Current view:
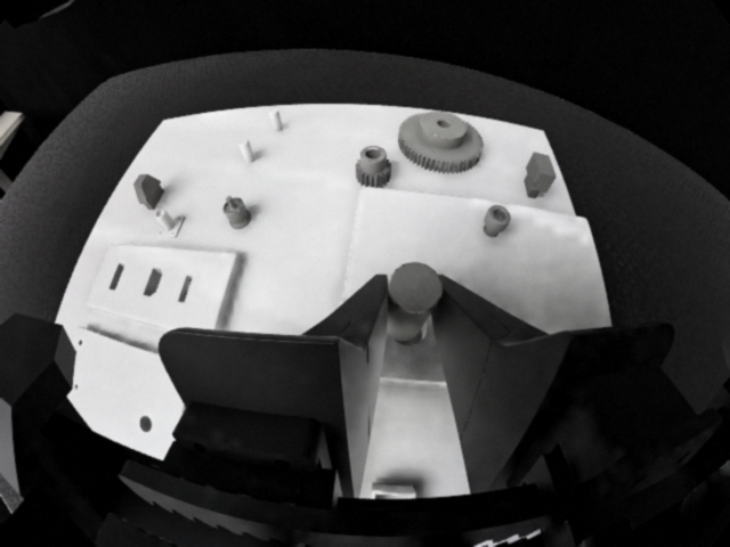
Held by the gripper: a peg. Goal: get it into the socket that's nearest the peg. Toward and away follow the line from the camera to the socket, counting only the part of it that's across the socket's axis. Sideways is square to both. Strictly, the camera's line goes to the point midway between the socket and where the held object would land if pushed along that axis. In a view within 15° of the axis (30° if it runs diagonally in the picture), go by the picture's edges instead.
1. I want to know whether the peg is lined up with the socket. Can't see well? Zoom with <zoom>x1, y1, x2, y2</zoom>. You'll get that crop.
<zoom>310, 230, 450, 370</zoom>
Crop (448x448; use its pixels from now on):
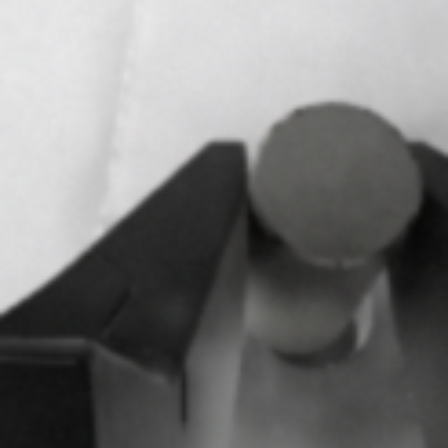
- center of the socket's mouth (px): (313, 309)
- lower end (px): (296, 298)
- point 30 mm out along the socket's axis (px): (343, 233)
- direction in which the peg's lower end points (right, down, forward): [0.04, 0.37, 0.93]
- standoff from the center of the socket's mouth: 1.3 mm
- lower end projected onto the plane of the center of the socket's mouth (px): (295, 300)
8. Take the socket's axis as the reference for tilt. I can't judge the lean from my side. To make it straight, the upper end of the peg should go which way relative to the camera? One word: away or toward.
away
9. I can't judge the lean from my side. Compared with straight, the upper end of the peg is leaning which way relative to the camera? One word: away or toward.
toward
